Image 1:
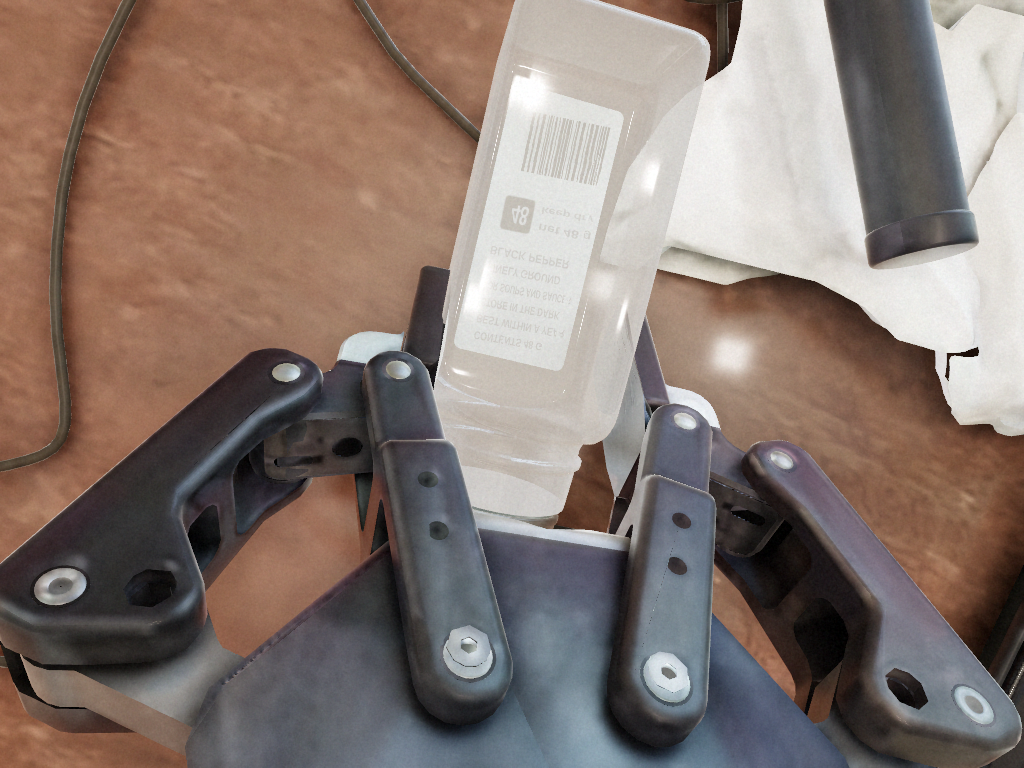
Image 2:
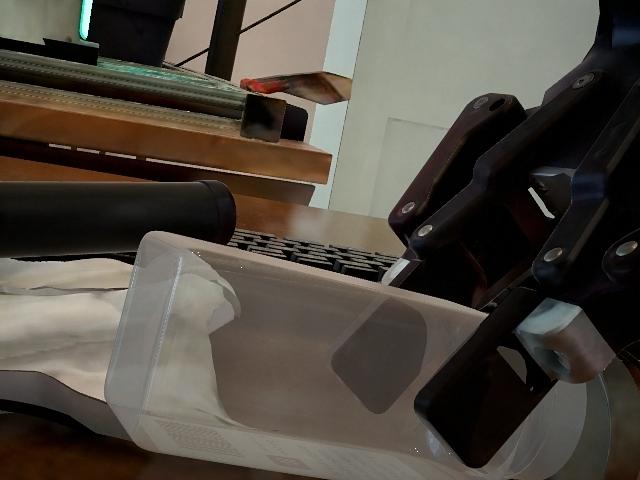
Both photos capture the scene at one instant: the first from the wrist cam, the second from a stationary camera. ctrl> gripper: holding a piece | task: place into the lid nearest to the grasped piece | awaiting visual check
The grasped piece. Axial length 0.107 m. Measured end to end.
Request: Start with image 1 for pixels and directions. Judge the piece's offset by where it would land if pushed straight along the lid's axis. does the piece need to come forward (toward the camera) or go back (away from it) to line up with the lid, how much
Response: back, 3 mm
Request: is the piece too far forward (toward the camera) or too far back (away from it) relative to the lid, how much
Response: too far forward, 3 mm
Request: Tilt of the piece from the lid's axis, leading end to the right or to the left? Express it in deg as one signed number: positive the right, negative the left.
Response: 0
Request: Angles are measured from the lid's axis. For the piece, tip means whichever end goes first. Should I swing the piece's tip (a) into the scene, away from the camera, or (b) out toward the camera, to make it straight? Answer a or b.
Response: b
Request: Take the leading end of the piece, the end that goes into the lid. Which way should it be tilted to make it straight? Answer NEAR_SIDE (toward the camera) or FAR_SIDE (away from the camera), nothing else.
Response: NEAR_SIDE
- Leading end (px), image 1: (490, 489)
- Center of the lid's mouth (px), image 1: (469, 493)
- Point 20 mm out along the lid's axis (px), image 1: (488, 414)
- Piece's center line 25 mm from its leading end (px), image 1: (514, 389)
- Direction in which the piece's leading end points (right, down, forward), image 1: [-0.23, 0.97, 0.09]
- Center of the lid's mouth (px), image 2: (555, 429)
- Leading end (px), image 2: (540, 409)
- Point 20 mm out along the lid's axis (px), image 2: (487, 425)
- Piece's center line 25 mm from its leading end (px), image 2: (457, 393)
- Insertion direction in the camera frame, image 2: [0.92, 0.12, 0.37]
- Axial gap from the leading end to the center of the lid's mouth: 3 mm
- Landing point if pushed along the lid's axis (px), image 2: (548, 410)
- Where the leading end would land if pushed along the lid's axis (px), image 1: (487, 499)
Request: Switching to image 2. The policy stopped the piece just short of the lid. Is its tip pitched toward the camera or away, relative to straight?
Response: Its tip is pitched away from the camera.
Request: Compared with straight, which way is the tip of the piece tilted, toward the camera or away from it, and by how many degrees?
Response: Away from the camera, 3°
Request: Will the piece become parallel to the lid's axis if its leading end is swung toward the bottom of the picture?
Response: No
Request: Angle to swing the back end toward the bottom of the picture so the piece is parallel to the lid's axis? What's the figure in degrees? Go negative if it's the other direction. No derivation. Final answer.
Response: 6
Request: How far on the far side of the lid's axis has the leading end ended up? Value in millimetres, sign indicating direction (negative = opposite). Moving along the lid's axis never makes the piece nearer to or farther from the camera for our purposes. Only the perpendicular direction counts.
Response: 3
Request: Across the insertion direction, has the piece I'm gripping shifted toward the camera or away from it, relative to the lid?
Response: It has shifted away from the camera.
